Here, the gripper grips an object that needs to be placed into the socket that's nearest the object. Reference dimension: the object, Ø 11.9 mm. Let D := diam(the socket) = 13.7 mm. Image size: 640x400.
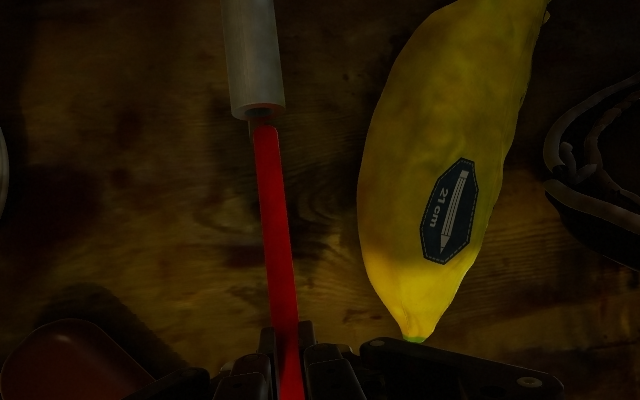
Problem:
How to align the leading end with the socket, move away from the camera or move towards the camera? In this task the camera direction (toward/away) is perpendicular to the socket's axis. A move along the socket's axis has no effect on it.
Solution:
towards
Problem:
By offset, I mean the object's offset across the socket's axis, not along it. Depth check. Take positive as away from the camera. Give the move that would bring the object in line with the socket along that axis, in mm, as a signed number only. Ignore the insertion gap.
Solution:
-13
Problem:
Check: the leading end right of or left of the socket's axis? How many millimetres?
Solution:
right, 2 mm
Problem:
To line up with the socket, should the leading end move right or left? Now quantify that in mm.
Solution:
left, 2 mm
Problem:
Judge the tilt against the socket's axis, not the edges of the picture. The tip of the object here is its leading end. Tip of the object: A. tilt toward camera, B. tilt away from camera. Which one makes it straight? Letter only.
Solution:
A
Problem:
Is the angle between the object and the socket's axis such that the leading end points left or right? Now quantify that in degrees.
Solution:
0 degrees
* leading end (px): [264, 128]
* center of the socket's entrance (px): [259, 112]
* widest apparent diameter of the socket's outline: 30 px
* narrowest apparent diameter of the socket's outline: 10 px
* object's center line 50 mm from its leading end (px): [275, 226]
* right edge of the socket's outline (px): [274, 111]
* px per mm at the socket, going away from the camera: 0.7
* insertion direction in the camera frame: [-0.12, -0.99, 0.10]
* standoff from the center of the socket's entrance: 4 mm
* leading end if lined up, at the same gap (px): [260, 120]
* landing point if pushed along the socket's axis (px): [263, 120]
